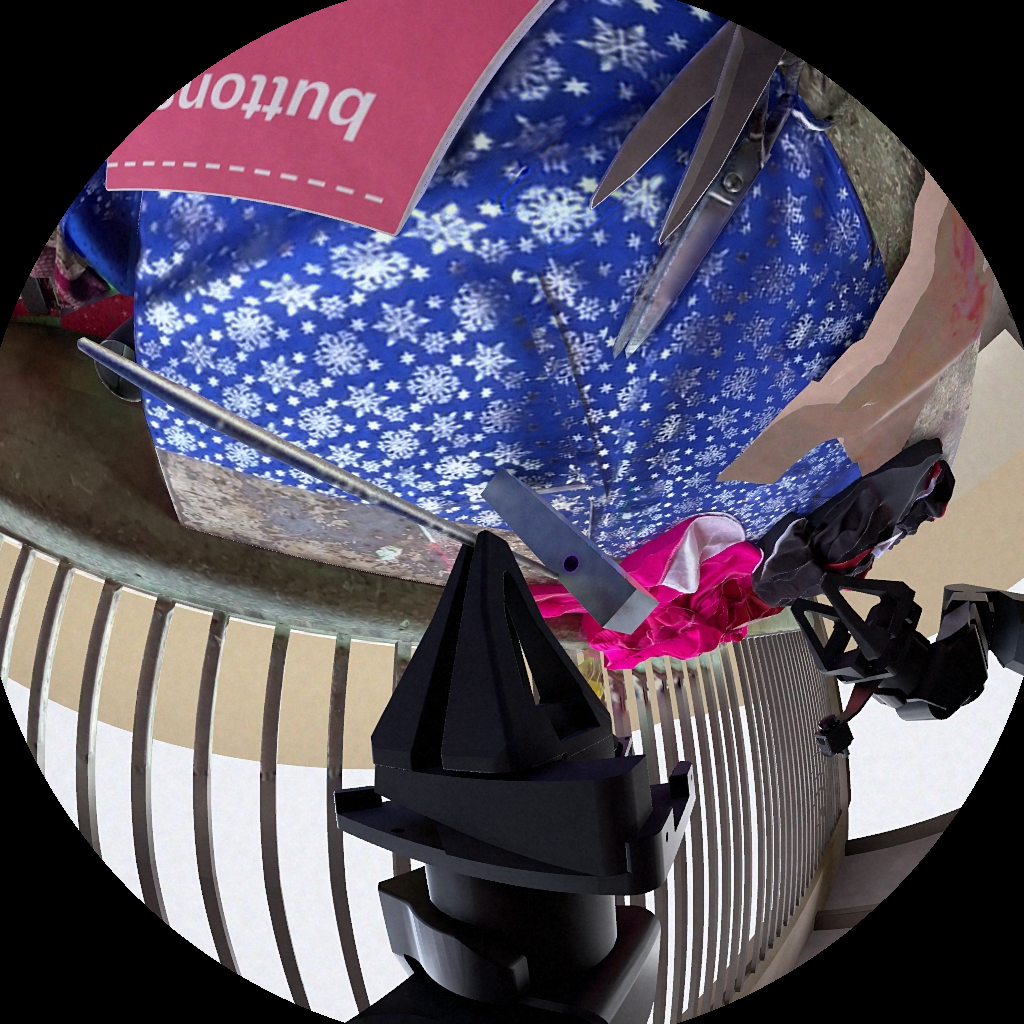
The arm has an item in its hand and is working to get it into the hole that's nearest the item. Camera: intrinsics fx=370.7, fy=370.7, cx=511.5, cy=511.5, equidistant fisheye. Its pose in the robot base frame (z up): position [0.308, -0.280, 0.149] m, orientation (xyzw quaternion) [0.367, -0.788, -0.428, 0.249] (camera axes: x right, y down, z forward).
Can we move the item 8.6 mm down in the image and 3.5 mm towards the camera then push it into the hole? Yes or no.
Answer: No. That move goes the wrong way. Swing the item's back end 6.3° away from the camera, pivoting on its leading end. Move the item 8.6 mm up in the image and 3.5 mm towards the camera. Then slide it straight in.
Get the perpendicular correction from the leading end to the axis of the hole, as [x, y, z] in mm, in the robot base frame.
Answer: [0.0, -8.2, -4.3]
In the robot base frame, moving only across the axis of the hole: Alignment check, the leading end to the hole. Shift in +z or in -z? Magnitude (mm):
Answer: 4.3 mm -z
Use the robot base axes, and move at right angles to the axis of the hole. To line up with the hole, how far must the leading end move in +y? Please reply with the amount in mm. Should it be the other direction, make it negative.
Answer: -8.2
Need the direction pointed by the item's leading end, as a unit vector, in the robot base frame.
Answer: [-0.99, 0.08, -0.07]
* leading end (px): (557, 576)
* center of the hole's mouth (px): (571, 563)
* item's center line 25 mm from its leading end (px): (532, 566)
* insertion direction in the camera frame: [0.61, 0.36, 0.71]
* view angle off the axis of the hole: 33.2°
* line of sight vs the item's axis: 27.8°
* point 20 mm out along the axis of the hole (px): (549, 551)
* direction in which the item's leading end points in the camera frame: [0.53, 0.33, 0.78]
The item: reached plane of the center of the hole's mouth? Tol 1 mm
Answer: yes
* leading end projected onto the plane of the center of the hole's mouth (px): (557, 576)
